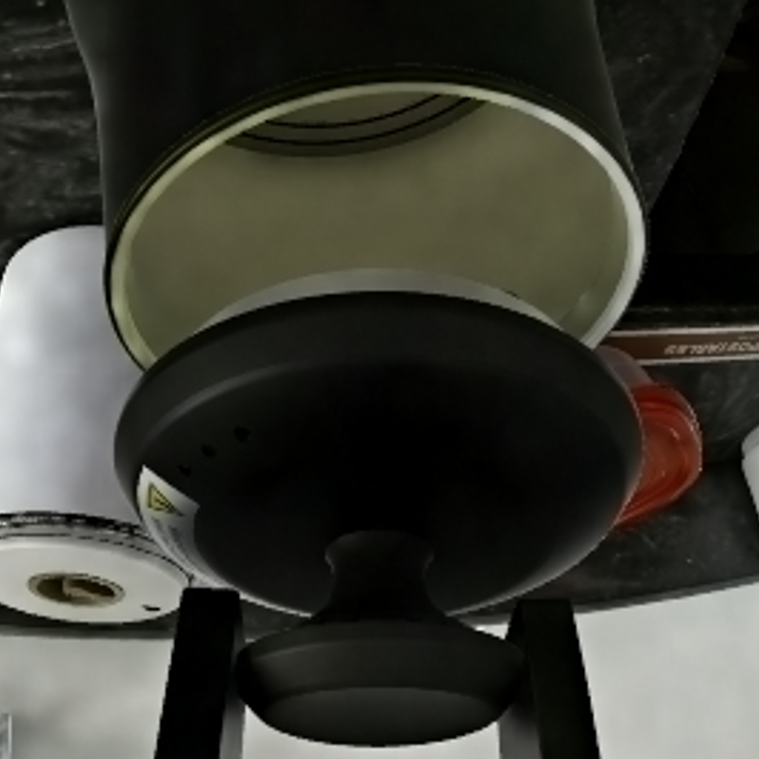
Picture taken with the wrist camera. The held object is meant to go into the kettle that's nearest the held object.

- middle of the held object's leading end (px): (378, 428)
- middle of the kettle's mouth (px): (384, 307)
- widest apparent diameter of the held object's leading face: 430 px
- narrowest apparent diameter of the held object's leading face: 268 px
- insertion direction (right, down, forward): [-0.08, -0.76, 0.64]
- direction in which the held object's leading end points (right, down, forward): [0.02, -0.68, 0.73]
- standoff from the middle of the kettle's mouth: 9 mm
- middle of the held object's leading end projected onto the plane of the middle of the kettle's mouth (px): (372, 381)
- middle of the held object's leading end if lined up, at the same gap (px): (391, 357)
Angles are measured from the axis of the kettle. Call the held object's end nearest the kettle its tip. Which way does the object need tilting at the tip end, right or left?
Left
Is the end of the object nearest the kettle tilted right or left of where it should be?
right
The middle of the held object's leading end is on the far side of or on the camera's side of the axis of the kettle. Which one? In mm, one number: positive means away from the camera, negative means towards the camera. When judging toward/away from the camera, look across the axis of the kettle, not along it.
19
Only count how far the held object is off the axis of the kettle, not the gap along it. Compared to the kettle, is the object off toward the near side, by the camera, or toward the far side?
Toward the far side, 19 mm.
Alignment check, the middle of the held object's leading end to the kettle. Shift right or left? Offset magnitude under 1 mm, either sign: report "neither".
right
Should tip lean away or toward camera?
toward
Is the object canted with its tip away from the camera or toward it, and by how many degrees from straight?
Tip away from the camera, 7°
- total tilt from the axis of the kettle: 9°
